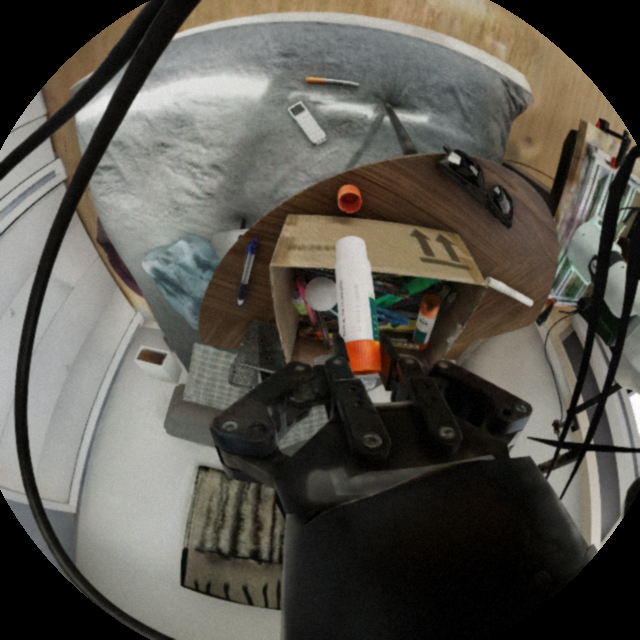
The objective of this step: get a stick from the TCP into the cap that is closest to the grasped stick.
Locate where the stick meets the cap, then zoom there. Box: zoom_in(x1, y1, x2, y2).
zoom_in(210, 50, 460, 300)
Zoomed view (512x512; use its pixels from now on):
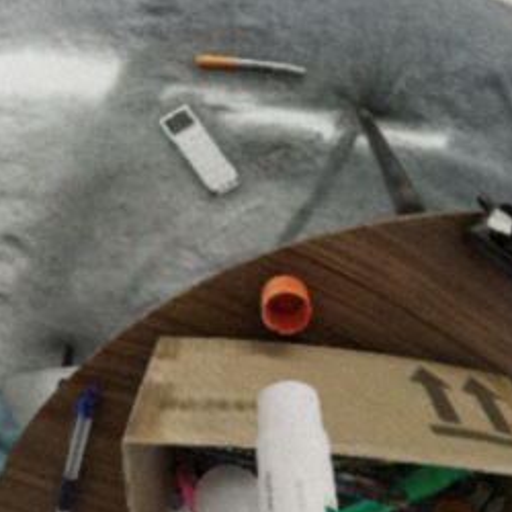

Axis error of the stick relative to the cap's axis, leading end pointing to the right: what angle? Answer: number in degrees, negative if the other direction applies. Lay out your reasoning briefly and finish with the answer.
Leading end at (287, 400)
30 mm back along its center line: (294, 467)
If it were straight, that would be at (291, 448)
The difference has a component of 1.7 px to the right
At about 2.87 px/mm, that's 1.7 / 2.87 = 0.6 mm
Its back end leans asin(0.6 / 30) = 1° that way, so its leading end points to the left
So: -1

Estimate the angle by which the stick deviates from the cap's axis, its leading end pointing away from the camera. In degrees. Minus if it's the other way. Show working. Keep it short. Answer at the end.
Leading end at (287, 400)
30 mm back along its center line: (294, 467)
If it were straight, that would be at (291, 448)
The difference has a component of 22.3 px further from the camera
At about 2.18 px/mm, that's 22.3 / 2.18 = 10.2 mm
Its back end leans asin(10.2 / 30) = 20° that way, so its leading end points nearer to the camera
So: -20

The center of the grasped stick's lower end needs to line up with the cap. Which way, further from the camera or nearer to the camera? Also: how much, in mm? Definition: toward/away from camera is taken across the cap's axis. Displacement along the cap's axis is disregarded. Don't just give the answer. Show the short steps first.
Leading end at (287, 400), cap at (286, 312)
Gap along the axis ≈ 92.4 mm
Pushed straight in, it lands at (278, 306)
Its miss has a component of 6.9 px nearer to the camera
Scale that way ≈ 1.67 px/mm
Offset = 6.9 / 1.67 = 4.1 mm
So: 4.1 mm further

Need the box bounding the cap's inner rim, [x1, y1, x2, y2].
[264, 292, 308, 332]

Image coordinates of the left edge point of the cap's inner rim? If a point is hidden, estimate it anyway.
(263, 314)

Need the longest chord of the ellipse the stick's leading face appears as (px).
61

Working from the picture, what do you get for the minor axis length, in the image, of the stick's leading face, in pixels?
36

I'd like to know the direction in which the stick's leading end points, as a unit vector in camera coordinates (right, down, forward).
[-0.03, -0.94, 0.34]

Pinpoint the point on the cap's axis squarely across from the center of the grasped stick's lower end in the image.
(297, 408)
